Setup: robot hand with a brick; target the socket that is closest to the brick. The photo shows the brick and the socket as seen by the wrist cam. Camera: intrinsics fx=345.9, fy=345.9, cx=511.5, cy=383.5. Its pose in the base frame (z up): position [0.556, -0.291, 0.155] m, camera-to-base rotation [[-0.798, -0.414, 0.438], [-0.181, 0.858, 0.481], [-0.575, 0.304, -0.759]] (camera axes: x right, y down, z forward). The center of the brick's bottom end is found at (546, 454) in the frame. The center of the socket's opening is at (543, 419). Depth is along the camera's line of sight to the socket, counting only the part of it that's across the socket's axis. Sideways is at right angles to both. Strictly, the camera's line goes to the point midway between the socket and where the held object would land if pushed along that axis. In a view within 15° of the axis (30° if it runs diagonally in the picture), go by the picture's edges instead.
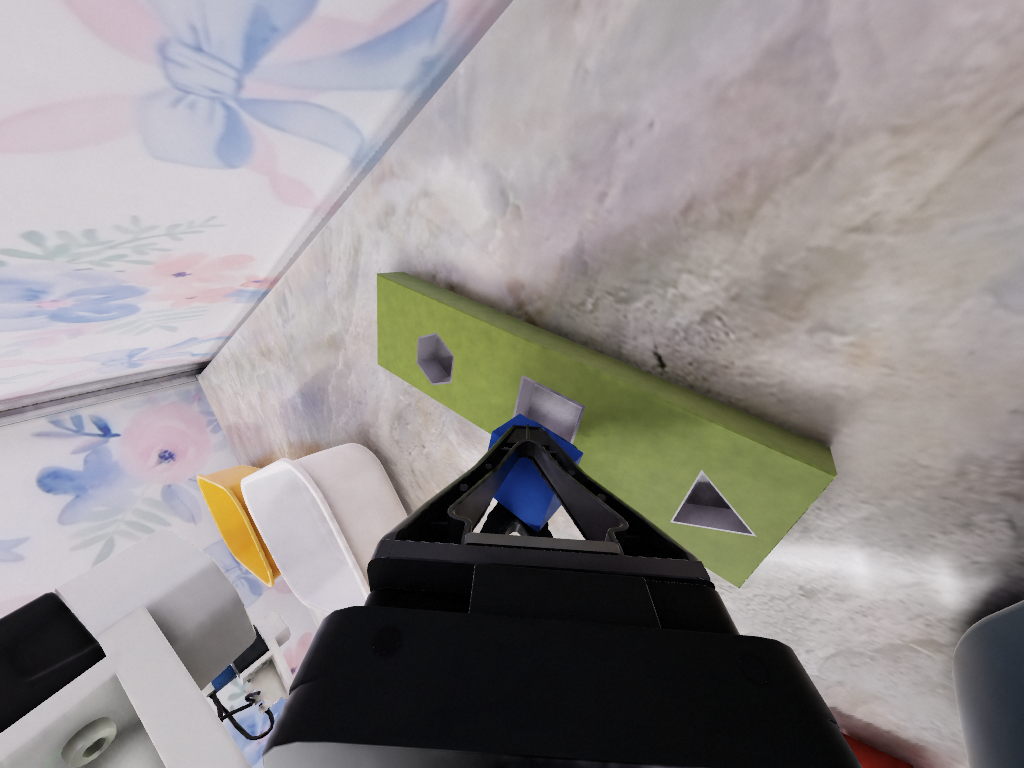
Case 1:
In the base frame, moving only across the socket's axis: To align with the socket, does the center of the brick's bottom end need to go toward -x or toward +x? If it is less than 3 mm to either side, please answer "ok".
+x
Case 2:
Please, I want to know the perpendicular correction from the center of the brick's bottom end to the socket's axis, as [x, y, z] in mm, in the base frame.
[12.9, -3.6, 0.0]
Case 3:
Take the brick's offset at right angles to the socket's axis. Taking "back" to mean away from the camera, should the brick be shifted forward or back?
back
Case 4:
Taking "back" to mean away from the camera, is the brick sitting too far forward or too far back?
too far forward
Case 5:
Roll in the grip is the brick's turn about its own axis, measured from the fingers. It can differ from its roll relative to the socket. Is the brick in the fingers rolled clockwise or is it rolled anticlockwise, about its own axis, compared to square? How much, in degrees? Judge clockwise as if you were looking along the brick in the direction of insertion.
8° clockwise
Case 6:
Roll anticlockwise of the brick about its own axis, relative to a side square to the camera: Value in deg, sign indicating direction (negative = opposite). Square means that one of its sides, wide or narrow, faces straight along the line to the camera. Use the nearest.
+21
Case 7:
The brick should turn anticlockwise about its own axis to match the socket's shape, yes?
Yes
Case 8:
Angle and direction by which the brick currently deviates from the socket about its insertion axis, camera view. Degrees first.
3° clockwise
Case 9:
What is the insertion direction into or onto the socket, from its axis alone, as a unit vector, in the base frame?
[0.00, 0.00, -1.00]
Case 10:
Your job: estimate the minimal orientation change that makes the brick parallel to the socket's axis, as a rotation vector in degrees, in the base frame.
[1, -1, 0]
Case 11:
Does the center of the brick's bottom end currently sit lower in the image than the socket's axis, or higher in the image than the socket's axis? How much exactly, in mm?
13.2 mm lower
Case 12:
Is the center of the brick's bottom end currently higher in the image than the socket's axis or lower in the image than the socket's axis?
Lower
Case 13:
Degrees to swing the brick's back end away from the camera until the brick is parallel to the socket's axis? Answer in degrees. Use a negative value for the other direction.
-1
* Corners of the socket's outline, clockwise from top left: (523, 378), (582, 407), (563, 461), (511, 430)
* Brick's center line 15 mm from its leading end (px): (527, 471)
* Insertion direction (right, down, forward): [0.58, -0.30, 0.76]
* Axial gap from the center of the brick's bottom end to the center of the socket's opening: 17.9 mm
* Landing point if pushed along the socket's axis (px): (564, 437)
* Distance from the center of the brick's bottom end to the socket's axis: 13.4 mm
